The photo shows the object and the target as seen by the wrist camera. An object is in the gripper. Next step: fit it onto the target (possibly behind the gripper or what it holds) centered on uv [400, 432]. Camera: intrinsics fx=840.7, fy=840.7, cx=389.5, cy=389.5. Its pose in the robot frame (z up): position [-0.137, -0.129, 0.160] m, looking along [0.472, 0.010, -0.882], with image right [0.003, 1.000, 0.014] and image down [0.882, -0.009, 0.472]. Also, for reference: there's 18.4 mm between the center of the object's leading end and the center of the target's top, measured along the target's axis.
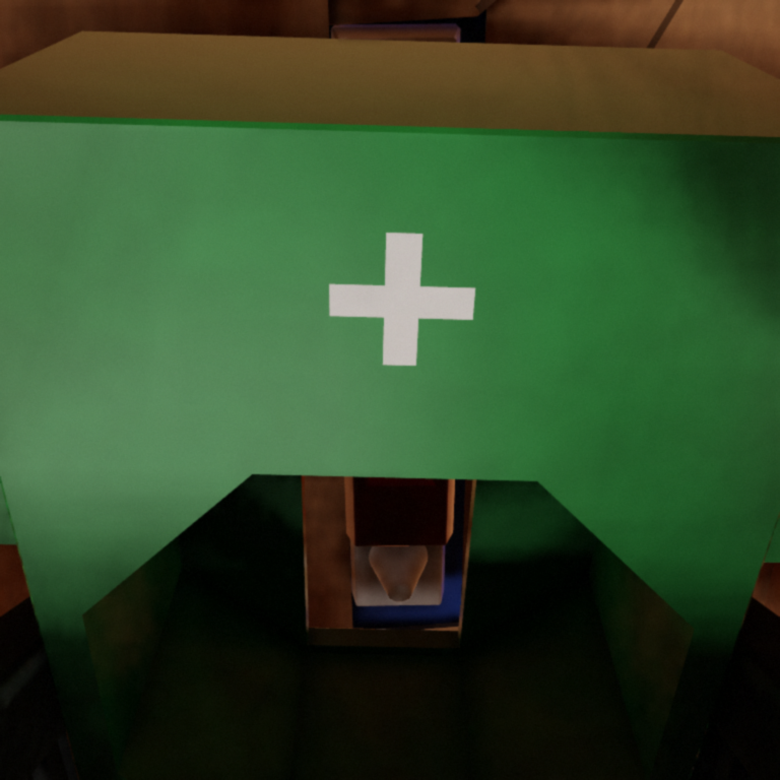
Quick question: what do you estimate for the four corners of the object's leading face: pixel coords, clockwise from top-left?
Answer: (79,30), (723,50), (570,753), (187,745)
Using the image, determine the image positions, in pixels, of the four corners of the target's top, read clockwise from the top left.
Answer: (342,293), (460,292), (450,548), (350,549)
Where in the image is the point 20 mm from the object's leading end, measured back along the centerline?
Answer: (387,606)
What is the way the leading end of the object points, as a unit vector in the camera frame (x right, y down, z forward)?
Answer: [0.00, -0.51, 0.86]
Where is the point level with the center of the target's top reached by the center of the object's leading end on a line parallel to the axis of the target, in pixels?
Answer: (386,409)
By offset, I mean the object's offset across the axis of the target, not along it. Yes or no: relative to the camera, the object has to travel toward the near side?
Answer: No
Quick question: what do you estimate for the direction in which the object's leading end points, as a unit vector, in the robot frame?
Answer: [-0.05, 0.02, -1.00]
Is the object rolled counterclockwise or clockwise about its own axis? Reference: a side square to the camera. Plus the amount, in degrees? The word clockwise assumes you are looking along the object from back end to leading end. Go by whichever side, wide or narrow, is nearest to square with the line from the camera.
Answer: 1° clockwise
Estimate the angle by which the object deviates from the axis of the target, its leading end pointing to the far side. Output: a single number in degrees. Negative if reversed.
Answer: -3
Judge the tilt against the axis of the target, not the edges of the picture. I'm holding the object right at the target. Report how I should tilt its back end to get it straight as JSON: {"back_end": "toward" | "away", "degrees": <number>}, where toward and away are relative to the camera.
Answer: {"back_end": "toward", "degrees": 3}
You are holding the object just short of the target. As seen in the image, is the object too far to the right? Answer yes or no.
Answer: No
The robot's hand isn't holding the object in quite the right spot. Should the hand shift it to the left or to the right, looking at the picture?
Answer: It should shift it to the right.
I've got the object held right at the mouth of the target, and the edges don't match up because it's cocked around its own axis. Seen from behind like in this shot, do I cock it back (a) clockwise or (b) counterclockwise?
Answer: b
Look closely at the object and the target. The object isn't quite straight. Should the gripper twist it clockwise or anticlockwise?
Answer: anticlockwise
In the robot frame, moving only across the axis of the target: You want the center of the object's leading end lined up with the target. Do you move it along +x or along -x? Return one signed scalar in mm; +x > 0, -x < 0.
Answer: +4
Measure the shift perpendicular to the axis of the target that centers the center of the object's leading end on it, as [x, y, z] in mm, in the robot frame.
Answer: [3.8, 2.0, 0.0]
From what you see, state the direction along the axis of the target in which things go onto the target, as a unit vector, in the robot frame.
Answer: [0.00, 0.00, -1.00]
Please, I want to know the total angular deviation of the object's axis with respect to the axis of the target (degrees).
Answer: 3
